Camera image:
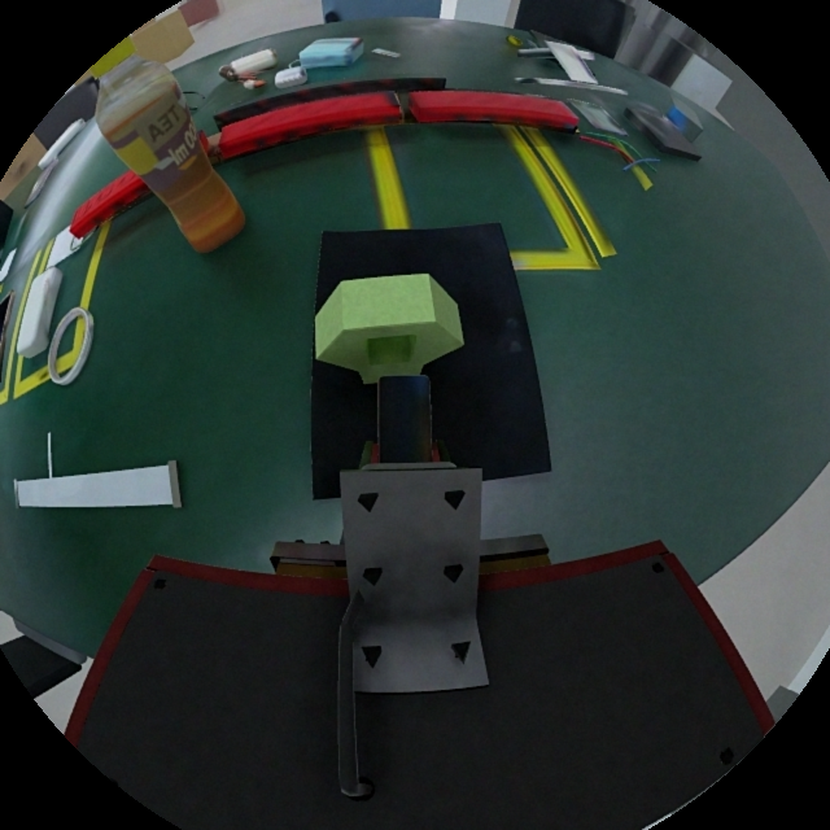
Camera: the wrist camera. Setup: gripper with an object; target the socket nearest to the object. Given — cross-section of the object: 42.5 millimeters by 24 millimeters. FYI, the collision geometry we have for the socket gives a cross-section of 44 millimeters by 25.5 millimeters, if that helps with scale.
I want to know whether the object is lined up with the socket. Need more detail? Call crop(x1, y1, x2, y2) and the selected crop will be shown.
crop(290, 250, 520, 480)
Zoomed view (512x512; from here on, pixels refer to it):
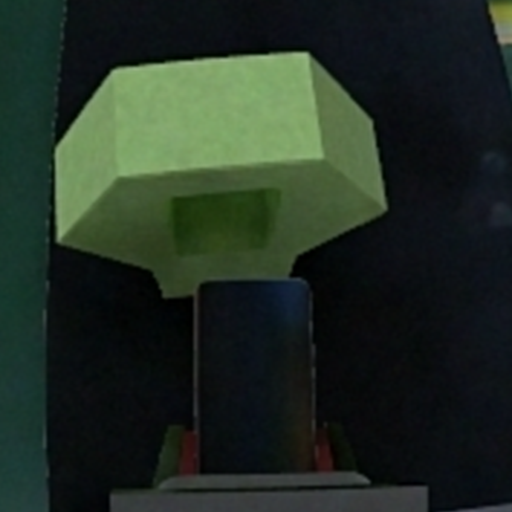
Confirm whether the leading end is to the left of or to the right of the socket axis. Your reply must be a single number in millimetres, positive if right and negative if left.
4.9
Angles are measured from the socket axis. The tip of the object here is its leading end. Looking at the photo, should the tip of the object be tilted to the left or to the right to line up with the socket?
To the left.
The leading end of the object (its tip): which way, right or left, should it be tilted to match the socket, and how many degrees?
Left, 5°
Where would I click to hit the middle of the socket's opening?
[222, 226]
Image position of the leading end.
[251, 298]
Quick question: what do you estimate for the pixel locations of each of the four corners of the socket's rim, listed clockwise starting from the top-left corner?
[160, 198], [282, 187], [271, 247], [176, 257]
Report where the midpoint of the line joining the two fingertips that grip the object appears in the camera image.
[255, 473]
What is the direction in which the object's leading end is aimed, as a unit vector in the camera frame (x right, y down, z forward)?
[-0.02, -0.99, 0.12]
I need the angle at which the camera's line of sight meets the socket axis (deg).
71
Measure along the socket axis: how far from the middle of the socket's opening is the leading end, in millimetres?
18.1 mm
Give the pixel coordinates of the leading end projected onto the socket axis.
[230, 300]
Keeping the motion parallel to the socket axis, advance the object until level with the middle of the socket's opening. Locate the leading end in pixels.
[243, 224]
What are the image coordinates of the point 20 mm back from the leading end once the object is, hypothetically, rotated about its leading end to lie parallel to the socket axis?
[260, 383]
